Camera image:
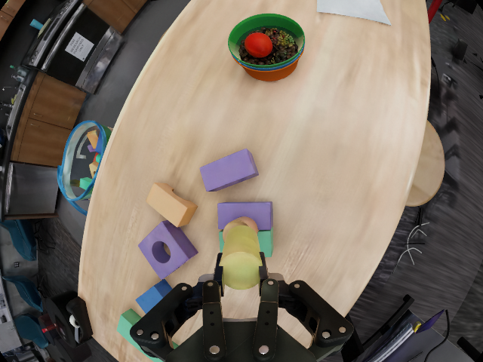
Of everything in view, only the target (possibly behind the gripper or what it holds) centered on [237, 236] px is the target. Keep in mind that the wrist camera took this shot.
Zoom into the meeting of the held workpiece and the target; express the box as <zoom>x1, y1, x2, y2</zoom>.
<zoom>170, 200, 270, 300</zoom>
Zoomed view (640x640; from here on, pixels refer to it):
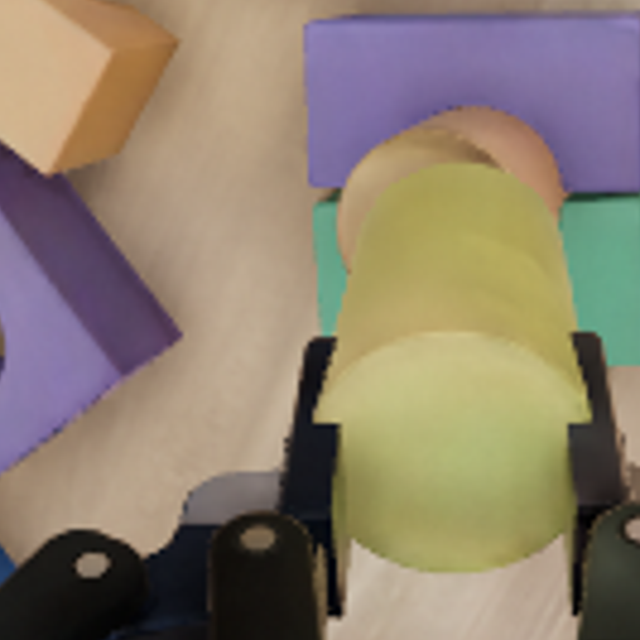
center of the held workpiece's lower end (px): (459, 258)
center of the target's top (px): (430, 232)
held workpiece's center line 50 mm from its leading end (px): (455, 380)
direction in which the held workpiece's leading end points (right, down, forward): [0.01, -0.09, 1.00]
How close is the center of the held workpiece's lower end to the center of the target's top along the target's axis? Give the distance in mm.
Hard to tell at this size: roughly 3 to 29 mm. A closer look would help.
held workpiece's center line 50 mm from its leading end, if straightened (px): (383, 334)
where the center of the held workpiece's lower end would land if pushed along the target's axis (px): (467, 249)
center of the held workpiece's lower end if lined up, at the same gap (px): (420, 240)
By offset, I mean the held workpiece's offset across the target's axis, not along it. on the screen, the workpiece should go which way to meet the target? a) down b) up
b
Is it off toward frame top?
No
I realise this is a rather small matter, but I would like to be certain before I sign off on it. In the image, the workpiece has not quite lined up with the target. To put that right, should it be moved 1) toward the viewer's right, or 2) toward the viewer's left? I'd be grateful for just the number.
2
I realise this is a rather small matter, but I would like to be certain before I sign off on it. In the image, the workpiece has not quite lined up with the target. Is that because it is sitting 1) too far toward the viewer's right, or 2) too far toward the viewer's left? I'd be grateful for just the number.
1
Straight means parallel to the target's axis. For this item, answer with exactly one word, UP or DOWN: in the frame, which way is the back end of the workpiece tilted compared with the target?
DOWN
